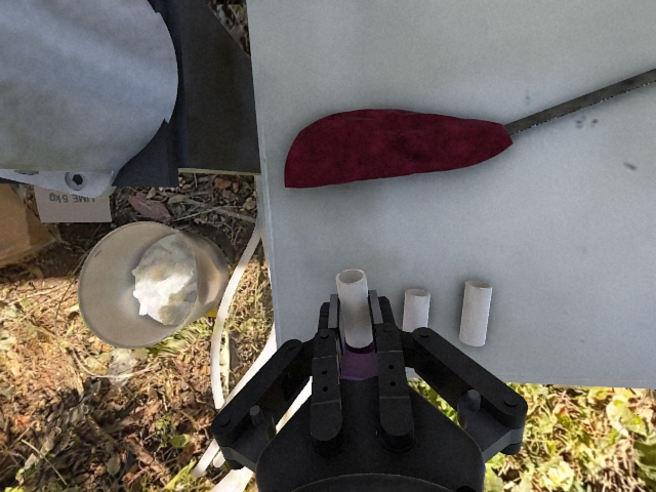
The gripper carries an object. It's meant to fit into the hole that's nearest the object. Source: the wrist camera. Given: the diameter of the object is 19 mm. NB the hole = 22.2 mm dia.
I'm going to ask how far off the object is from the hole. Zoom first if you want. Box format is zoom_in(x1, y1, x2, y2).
zoom_in(280, 270, 440, 430)
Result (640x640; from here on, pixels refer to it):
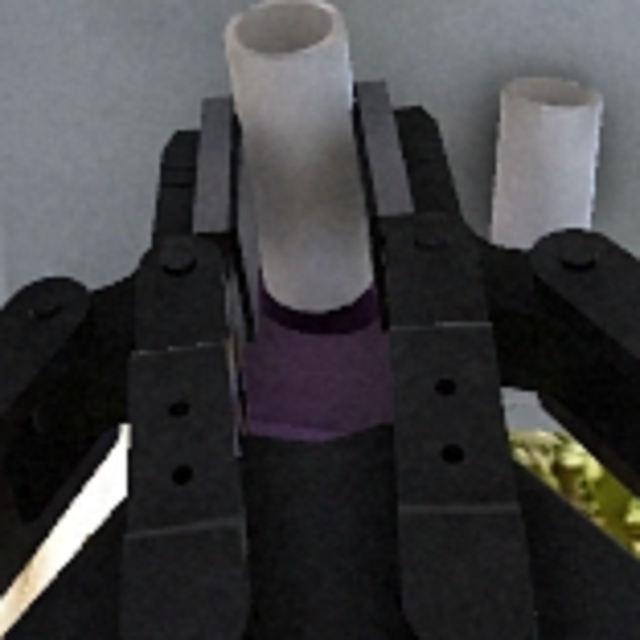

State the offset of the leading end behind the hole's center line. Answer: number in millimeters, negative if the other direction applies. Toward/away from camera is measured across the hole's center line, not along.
-1.7

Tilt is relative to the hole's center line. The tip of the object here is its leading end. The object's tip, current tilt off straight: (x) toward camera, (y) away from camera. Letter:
y

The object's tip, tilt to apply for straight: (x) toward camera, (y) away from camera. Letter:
x

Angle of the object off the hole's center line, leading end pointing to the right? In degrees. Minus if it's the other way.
+9

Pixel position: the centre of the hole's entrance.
x=318, y=301

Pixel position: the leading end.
x=318, y=272

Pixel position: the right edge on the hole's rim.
x=382, y=307

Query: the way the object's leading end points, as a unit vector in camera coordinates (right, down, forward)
[0.15, 0.90, 0.41]

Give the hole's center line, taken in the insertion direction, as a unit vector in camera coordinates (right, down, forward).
[-0.03, 0.98, 0.21]

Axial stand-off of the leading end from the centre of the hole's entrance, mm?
6.5 mm

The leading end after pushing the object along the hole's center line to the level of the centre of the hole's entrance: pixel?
x=316, y=306
